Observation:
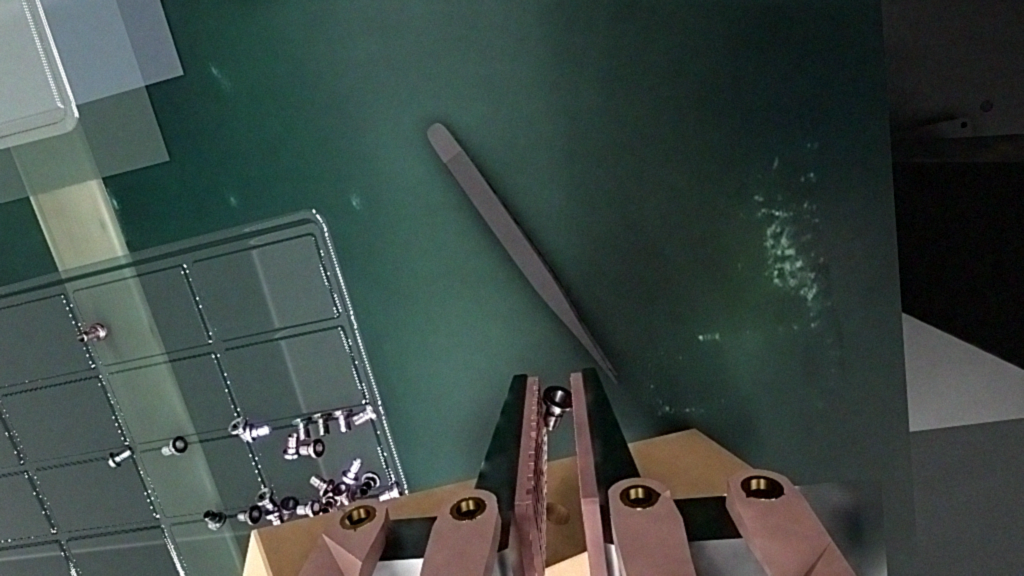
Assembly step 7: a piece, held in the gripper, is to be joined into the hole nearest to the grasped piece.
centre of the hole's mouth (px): (555,513)
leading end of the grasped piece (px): (550,423)
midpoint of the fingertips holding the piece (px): (558,409)
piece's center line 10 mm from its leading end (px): (559,397)
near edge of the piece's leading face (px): (547,429)
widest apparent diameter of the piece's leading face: 18 px
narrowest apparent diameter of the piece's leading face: 12 px
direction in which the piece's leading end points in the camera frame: [-0.22, 0.84, 0.50]
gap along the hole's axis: 29 mm
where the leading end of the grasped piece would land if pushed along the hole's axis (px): (520,506)
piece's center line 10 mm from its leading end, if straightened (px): (561,392)
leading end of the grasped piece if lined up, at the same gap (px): (586,431)
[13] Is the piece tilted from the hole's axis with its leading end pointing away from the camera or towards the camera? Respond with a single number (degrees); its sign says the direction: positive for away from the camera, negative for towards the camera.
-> 14.9
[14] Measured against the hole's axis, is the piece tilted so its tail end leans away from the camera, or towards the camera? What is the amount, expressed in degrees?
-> 14.9° towards
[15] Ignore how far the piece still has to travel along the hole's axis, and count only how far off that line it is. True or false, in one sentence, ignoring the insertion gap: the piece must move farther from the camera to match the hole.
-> True, it must move farther from the camera.
